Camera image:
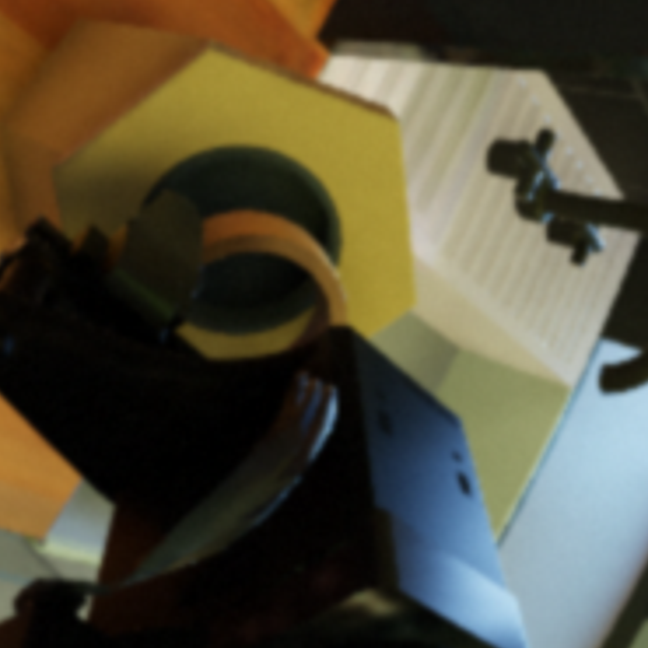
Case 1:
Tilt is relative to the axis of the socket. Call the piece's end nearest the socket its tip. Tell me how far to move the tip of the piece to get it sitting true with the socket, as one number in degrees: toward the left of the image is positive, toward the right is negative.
-5°
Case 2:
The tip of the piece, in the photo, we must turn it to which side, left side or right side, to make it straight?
right
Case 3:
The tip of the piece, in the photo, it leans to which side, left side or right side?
left
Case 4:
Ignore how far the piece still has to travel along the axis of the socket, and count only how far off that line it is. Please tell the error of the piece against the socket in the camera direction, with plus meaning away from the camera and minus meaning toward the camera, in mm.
+8.8 mm
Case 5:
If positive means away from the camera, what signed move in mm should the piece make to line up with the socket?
-8.8 mm
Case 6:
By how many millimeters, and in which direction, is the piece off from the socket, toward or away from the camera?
8.8 mm away from the camera
